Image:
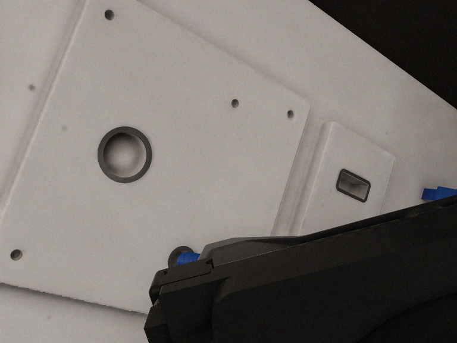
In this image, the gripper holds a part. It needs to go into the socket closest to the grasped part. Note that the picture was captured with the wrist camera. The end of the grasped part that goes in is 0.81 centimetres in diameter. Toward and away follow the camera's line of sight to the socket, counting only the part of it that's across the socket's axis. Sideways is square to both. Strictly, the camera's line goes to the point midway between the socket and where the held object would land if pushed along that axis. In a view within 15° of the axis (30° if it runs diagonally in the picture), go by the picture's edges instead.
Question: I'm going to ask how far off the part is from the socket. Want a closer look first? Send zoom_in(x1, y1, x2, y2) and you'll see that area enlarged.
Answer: zoom_in(120, 190, 220, 290)
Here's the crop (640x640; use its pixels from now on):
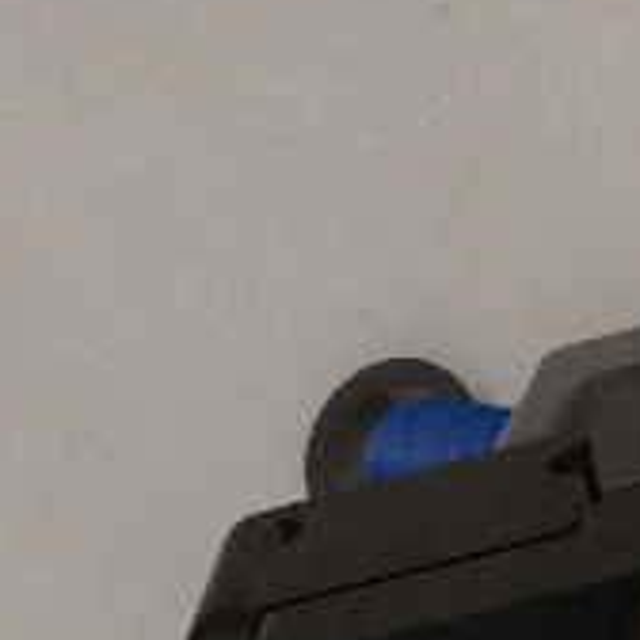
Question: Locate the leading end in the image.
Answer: (418, 461)
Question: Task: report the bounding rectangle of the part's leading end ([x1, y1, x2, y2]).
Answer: [362, 395, 472, 528]
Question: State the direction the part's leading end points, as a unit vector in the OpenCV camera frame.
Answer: [-0.62, 0.06, 0.79]
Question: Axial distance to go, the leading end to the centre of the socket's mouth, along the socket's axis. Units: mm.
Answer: 3 mm
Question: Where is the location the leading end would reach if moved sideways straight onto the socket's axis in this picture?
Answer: (420, 467)
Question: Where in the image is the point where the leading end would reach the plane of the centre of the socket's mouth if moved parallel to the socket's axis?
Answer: (394, 450)
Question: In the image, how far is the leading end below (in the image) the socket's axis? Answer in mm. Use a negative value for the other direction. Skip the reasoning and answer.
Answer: 0
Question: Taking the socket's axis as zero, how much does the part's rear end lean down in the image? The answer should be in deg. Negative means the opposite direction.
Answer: -8
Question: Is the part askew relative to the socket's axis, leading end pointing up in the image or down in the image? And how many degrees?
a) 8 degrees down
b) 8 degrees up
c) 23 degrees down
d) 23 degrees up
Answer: a
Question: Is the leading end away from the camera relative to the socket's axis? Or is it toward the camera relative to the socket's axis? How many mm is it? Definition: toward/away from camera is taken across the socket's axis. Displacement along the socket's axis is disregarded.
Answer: 0 mm
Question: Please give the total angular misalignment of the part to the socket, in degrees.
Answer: 9
